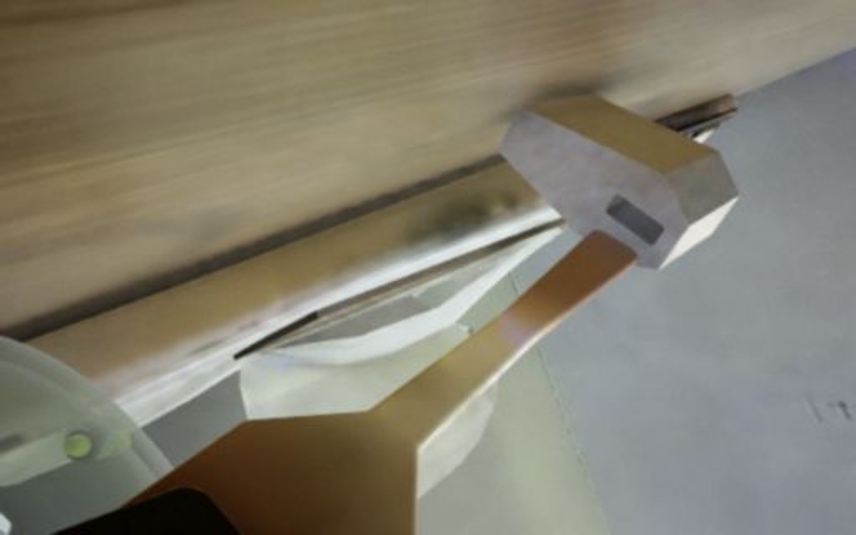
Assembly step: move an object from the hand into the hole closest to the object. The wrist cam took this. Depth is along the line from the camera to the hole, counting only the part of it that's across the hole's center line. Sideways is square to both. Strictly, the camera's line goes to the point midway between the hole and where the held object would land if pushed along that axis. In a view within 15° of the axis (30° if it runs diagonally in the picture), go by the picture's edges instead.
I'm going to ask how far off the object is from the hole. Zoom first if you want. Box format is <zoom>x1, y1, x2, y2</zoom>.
<zoom>450, 120, 690, 360</zoom>
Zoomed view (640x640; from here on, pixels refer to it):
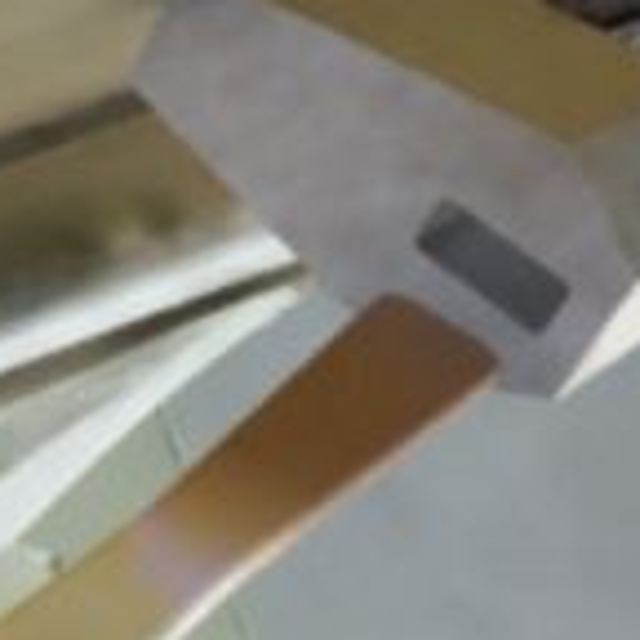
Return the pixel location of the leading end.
(443, 334)
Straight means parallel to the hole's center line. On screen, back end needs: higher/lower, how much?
Higher, 4°
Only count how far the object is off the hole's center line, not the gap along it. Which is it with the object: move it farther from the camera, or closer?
Move it farther from the camera, 1 mm.
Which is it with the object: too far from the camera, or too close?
Too close to the camera, 1 mm.
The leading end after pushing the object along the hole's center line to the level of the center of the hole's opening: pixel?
(516, 293)
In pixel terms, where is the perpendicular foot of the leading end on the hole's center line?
(415, 304)
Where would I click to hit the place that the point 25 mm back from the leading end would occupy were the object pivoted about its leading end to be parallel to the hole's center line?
(324, 400)
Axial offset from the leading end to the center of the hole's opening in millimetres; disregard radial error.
18 mm
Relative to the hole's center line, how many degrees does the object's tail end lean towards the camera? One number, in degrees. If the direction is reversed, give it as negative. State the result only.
3
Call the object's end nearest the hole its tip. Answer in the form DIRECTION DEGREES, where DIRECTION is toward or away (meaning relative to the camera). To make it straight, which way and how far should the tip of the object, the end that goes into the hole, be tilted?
toward 3
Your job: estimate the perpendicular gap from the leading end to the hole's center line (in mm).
3
